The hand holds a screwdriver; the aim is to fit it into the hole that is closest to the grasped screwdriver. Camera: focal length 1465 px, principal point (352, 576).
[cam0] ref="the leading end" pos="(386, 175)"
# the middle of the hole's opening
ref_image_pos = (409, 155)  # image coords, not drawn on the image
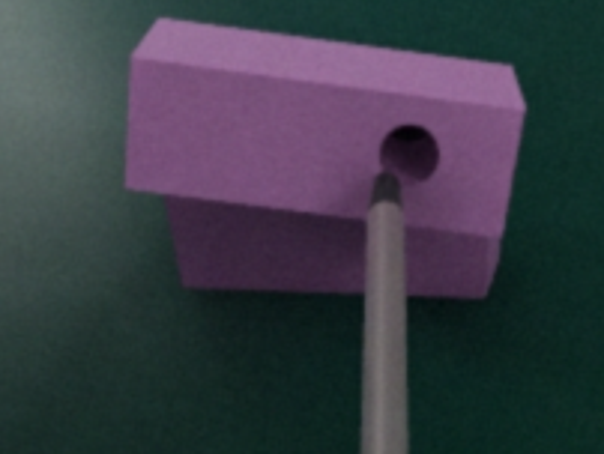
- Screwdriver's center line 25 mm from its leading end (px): (383, 255)
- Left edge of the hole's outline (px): (378, 155)
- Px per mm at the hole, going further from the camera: 7.3

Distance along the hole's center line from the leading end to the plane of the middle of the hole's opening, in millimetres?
Can't tell exactly from nearly end-on: about 0 to 11 mm. A side view would settle it.
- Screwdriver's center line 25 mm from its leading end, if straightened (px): (384, 231)
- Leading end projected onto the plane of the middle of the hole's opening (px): (386, 173)

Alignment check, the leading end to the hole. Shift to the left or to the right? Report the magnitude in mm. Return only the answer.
Right, 3.2 mm

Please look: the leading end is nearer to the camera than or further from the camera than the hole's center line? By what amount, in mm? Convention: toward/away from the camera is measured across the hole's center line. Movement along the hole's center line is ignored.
Further, 2.5 mm

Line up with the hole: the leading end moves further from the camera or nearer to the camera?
Nearer

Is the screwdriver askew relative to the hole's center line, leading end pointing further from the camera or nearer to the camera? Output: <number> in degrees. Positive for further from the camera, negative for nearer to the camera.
-7

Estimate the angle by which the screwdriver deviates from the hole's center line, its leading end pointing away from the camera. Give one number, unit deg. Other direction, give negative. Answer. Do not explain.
-7
